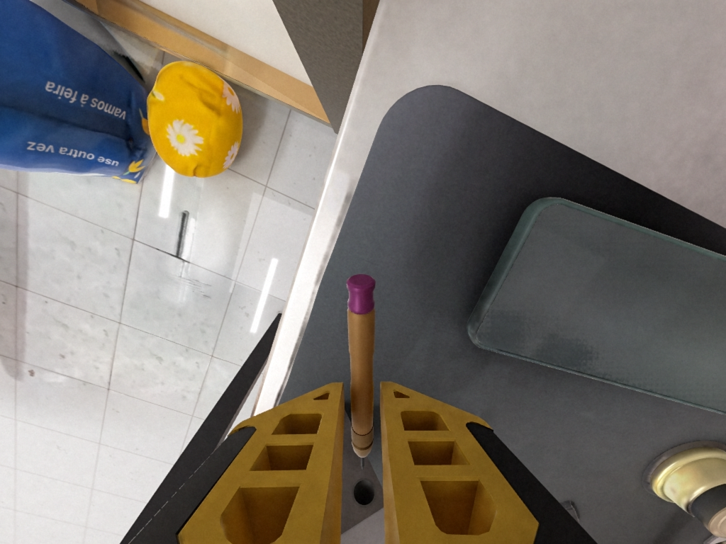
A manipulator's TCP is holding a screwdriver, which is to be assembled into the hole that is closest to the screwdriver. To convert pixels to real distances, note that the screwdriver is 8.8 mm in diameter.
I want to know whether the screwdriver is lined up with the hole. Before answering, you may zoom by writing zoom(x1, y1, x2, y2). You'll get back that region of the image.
zoom(300, 390, 430, 520)
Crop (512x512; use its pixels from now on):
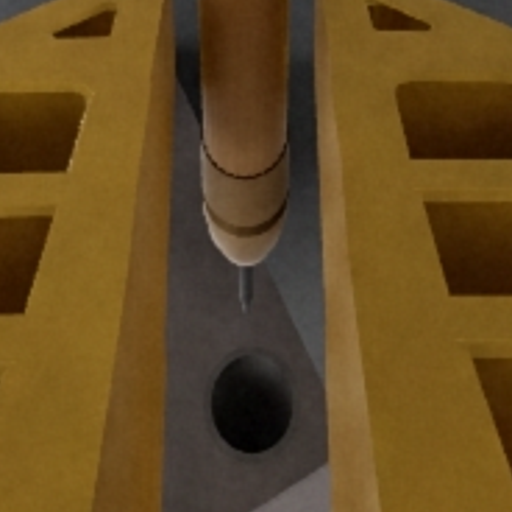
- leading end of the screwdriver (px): [246, 311]
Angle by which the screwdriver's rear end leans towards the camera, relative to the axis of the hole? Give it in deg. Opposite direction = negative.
8
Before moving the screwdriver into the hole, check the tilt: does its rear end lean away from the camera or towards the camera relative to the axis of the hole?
towards
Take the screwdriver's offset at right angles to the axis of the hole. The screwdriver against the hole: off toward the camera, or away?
away
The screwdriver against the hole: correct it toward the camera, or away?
toward the camera
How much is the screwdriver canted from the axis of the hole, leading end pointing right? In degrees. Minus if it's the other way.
0
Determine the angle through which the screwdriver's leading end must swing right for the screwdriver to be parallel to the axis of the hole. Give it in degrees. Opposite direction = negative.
0
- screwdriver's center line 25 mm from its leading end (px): [245, 181]
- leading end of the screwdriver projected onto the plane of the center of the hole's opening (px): [247, 396]
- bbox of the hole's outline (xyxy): [211, 354, 293, 453]
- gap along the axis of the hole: 14.6 mm
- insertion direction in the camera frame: [0.01, 0.95, 0.32]
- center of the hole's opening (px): [252, 402]
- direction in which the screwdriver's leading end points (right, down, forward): [0.00, 0.90, 0.45]
